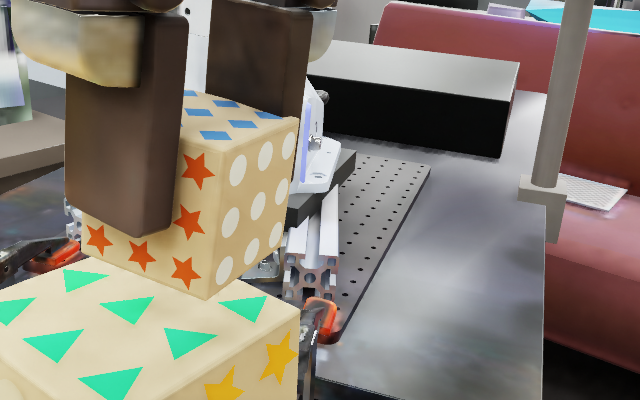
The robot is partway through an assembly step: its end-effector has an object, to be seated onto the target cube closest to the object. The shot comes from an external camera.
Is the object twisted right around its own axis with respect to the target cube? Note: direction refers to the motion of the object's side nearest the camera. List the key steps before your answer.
Across its leading end, its midline runs from (129, 229) to (248, 273)
Matched to the target cube, that would run from (140, 225) to (238, 279)
So it's rolled about 12° right
Final answer: yes
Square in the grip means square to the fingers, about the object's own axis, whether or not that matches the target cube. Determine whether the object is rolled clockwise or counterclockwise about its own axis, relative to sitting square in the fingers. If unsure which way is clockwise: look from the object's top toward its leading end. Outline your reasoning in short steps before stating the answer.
Across its leading end, its midline runs from (129, 229) to (248, 273)
Square in the fingers, that would run from (138, 225) to (239, 278)
So it's rolled about 11° counterclockwise
Final answer: counterclockwise
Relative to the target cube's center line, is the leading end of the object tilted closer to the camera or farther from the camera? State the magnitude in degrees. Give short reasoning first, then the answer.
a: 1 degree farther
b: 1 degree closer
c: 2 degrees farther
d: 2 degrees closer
Leading end at (186, 250)
30 mm back along its center line: (197, 112)
If it were straight, that would be at (186, 110)
The difference has a component of 1.3 px closer to the camera
At about 1.34 px/mm, that's 1.3 / 1.34 = 1.0 mm
Its top leans asin(1.0 / 30) = 2° that way, so its leading end points farther from the camera
Final answer: c
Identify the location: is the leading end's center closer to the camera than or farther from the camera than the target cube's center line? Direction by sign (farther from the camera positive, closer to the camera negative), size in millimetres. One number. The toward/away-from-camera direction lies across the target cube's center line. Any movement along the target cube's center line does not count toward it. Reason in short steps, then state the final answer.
Leading end at (186, 250), target cube at (128, 306)
Gap along the axis ≈ 16.6 mm
Pushed straight on, it lands at (186, 319)
Its miss has a component of 16.8 px closer to the camera
Scale that way ≈ 2.37 px/mm
Offset = 16.8 / 2.37 = 7.1 mm
Final answer: -7.1
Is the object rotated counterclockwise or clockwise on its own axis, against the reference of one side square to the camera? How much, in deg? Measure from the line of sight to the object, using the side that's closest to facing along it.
clockwise, 33 degrees
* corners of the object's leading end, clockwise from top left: (79, 254), (171, 208), (282, 247), (206, 305)
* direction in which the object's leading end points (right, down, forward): [-0.15, 0.92, 0.37]
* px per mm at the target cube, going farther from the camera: 2.3
